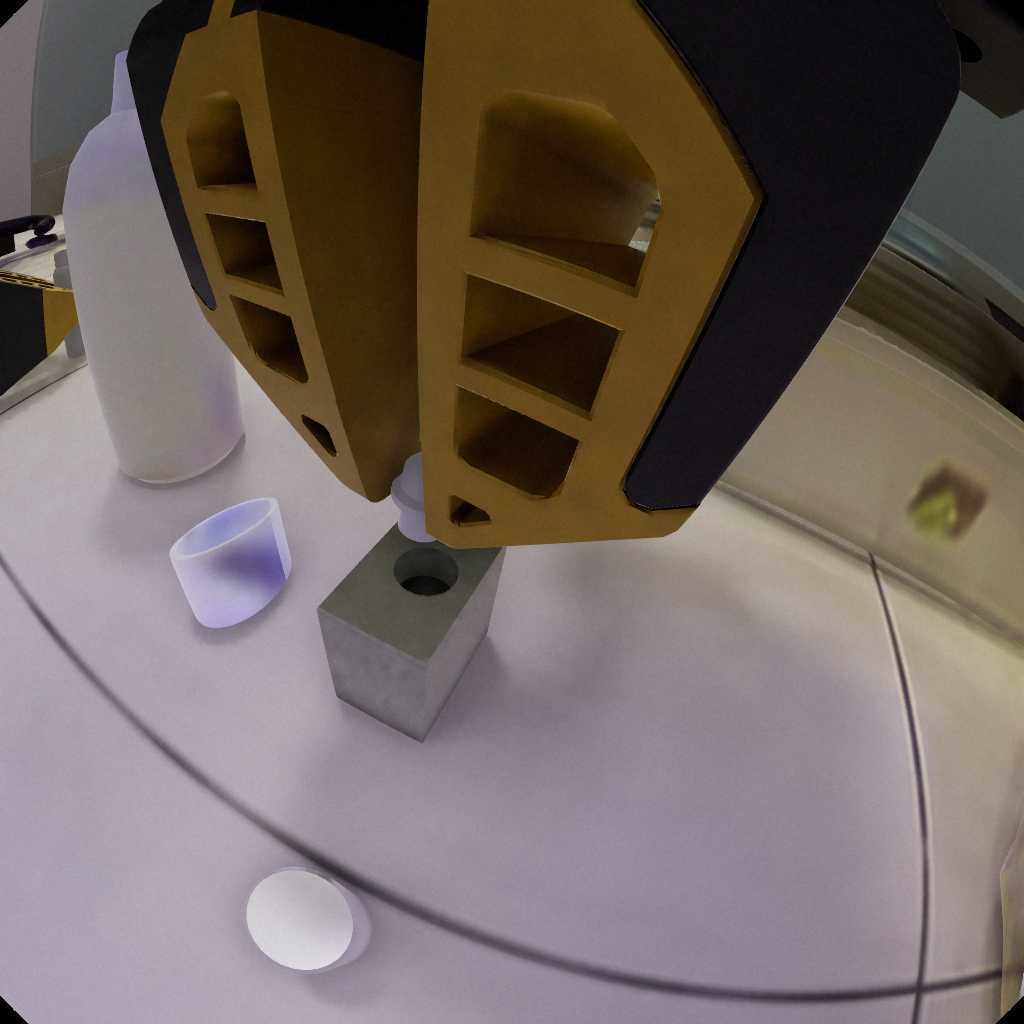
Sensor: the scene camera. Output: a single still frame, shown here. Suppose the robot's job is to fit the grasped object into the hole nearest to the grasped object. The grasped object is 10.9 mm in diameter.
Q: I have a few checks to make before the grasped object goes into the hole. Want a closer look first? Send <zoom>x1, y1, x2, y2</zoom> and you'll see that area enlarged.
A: <zoom>350, 500, 510, 660</zoom>
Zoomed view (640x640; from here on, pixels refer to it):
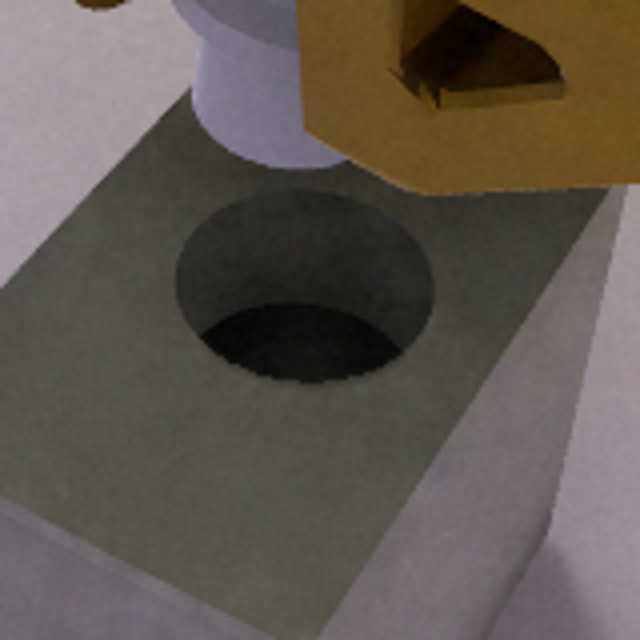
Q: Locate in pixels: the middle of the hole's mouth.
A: [304, 281]
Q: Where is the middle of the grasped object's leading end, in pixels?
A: [285, 104]
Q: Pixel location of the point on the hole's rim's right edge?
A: [435, 290]
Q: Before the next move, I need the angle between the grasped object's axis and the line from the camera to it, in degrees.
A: 49
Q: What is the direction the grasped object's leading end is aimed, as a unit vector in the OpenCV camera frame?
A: [-0.26, 0.76, 0.59]
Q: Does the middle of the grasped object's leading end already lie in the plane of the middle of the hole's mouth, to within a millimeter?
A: no
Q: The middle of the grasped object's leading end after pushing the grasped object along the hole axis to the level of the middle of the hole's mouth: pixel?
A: [272, 325]
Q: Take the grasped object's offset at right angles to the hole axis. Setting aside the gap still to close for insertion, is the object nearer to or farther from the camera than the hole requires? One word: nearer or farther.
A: nearer
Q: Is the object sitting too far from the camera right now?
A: No
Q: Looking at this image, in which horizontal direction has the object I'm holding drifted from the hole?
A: To the left.
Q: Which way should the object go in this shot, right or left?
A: It should go right.
